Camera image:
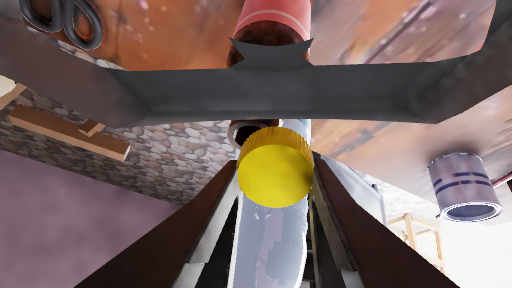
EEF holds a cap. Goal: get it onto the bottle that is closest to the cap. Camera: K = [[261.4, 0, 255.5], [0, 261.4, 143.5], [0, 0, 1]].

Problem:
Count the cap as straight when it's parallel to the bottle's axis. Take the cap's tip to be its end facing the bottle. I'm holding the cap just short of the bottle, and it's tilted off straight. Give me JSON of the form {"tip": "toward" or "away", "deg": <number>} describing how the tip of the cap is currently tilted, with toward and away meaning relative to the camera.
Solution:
{"tip": "away", "deg": 26}

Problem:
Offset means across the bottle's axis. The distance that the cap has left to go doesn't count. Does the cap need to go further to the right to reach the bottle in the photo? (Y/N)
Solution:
N

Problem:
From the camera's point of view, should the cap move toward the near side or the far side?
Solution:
Toward the far side.
